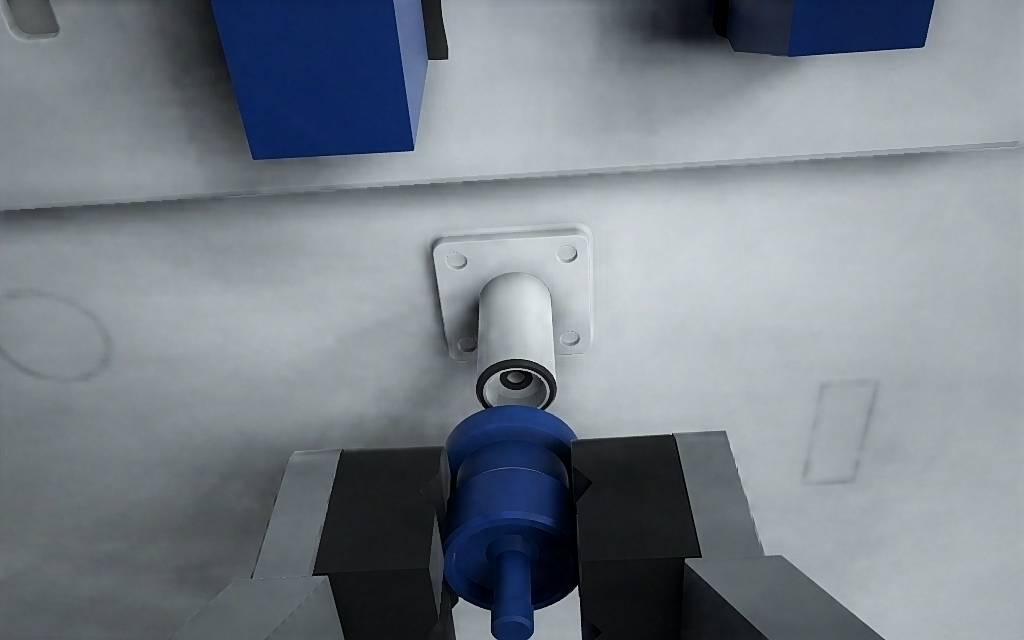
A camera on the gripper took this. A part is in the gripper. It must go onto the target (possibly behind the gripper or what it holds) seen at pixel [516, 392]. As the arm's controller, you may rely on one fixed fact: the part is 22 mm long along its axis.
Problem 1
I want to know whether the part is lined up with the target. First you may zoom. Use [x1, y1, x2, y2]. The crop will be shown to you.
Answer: [290, 220, 710, 640]
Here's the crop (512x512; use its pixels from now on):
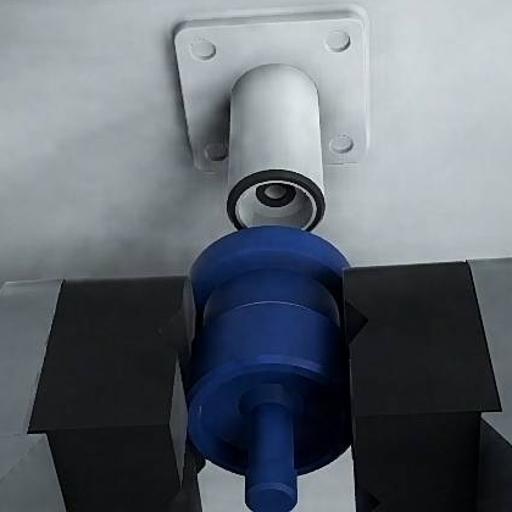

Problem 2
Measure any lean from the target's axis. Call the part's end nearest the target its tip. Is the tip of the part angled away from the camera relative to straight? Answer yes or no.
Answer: yes

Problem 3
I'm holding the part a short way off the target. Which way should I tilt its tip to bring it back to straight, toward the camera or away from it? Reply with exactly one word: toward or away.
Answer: toward

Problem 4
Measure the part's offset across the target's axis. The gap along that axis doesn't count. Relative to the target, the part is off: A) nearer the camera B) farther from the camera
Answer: B
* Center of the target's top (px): (275, 210)
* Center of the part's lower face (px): (271, 288)
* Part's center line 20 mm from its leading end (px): (271, 478)
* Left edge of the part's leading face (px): (186, 289)
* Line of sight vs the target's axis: 44 deg
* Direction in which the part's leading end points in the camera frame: [0.00, -0.55, 0.84]
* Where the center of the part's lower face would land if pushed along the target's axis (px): (271, 261)
